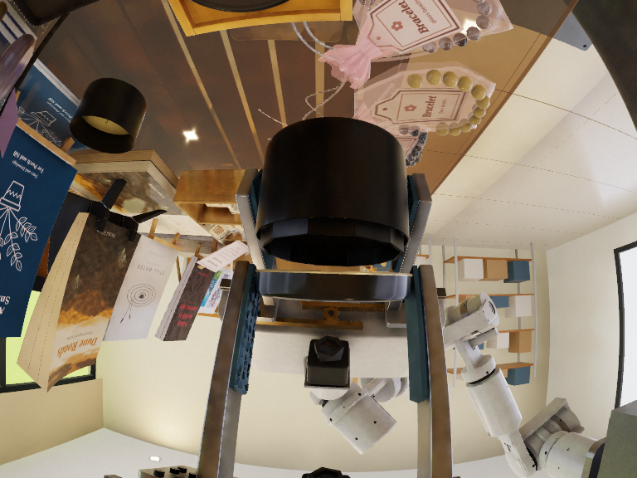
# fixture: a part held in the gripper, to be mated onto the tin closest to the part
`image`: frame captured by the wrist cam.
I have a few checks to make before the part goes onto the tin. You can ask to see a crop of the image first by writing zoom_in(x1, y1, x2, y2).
zoom_in(180, 140, 480, 440)
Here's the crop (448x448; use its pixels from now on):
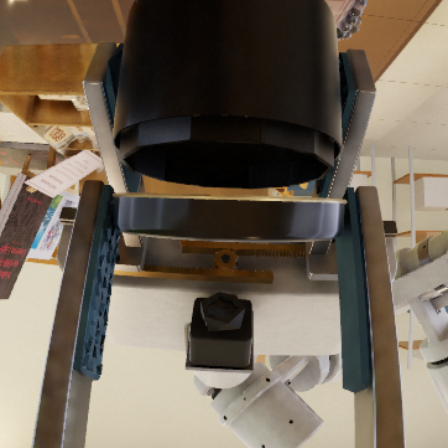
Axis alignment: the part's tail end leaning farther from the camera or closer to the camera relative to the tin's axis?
farther
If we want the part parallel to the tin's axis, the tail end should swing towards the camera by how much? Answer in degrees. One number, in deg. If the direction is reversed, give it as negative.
8
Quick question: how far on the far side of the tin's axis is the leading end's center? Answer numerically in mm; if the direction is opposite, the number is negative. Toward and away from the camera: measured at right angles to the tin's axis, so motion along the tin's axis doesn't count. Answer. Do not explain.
7.5
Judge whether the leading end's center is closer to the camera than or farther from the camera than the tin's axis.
farther
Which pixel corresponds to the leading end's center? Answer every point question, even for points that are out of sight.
[229, 198]
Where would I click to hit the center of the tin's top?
[225, 169]
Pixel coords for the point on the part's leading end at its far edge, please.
[228, 200]
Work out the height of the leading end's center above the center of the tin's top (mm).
6.8 mm
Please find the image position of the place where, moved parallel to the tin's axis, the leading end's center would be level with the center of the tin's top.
[230, 175]
